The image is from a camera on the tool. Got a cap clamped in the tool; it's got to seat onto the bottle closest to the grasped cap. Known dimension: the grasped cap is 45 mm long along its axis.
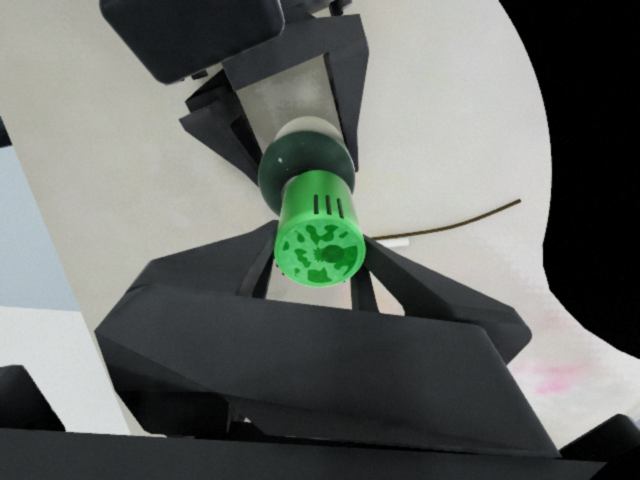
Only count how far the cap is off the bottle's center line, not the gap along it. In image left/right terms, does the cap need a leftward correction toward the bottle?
Yes
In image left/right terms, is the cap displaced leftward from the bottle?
No
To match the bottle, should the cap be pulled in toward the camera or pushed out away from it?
Pulled in
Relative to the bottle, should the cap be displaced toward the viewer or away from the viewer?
Toward the viewer
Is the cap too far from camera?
Yes
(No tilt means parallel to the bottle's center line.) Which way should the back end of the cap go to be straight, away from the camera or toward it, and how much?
Toward the camera, 5 degrees.
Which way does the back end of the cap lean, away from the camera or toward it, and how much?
Away from the camera, 5 degrees.
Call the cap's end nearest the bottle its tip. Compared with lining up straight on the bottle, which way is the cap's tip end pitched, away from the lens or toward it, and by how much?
Toward the lens, 5°
